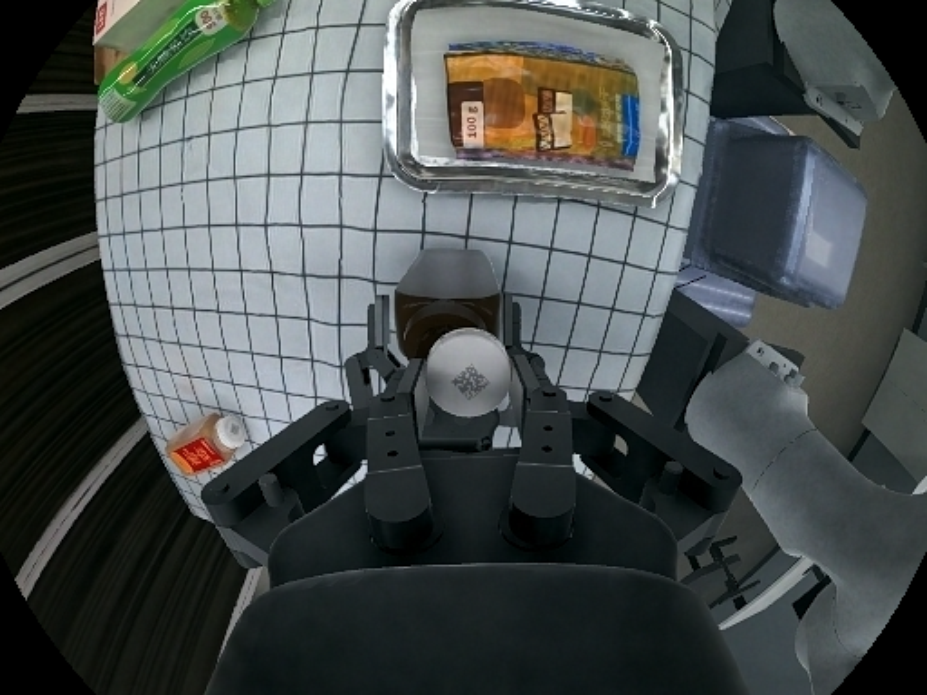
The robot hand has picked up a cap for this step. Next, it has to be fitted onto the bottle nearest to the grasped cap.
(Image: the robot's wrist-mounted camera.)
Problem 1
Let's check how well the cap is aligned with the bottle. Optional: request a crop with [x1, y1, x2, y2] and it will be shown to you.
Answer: [380, 260, 570, 450]
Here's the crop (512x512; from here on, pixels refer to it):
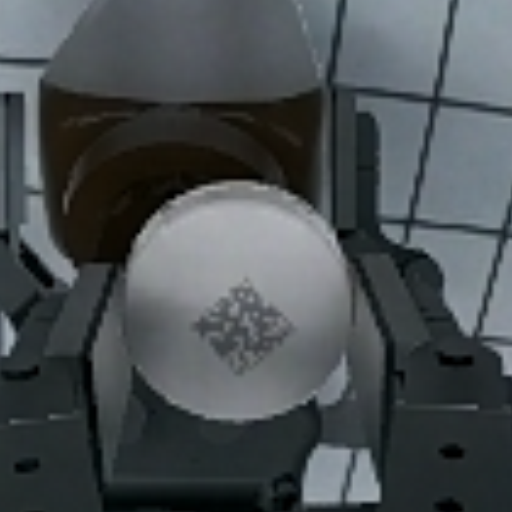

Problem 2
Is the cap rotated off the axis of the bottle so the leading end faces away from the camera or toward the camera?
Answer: away

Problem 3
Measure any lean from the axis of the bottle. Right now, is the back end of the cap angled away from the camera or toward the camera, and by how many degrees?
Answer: Toward the camera, 12.3 degrees

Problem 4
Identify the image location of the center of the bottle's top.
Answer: [177, 266]

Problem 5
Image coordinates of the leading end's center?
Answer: [237, 291]

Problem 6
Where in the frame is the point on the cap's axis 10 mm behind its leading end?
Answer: [237, 311]

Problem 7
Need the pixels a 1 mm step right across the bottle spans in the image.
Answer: 5.5

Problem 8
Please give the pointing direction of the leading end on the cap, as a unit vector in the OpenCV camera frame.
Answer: [0.01, -0.26, 0.97]

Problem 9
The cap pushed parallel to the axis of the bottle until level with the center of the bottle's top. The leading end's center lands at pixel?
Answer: [235, 264]

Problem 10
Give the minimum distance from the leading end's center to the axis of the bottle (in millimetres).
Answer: 10.6 mm
